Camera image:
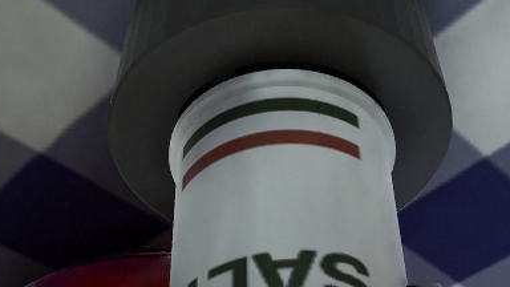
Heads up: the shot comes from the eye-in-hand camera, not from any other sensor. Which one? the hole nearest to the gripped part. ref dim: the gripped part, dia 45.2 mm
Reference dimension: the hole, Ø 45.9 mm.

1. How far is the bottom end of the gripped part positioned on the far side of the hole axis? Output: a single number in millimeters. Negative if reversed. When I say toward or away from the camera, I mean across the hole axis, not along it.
-3
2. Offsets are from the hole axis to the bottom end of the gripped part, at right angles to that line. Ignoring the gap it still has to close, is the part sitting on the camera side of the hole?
Yes
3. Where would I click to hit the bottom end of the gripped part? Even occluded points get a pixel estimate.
[283, 151]
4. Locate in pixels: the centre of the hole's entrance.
[282, 145]
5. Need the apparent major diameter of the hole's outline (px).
220
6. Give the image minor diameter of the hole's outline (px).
153
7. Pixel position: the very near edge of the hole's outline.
[280, 60]
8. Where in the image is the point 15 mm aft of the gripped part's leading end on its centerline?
[285, 208]
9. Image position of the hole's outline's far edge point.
[284, 214]
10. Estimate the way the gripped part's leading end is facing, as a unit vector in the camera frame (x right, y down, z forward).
[-0.07, -0.66, 0.75]
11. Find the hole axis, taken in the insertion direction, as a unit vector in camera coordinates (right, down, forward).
[-0.06, -0.67, 0.74]
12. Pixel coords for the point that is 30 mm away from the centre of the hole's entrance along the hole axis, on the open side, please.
[286, 265]
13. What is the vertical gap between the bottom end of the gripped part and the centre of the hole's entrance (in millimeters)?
4
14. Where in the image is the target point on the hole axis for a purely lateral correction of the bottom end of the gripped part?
[283, 160]
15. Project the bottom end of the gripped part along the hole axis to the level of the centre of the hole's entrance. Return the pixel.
[282, 136]
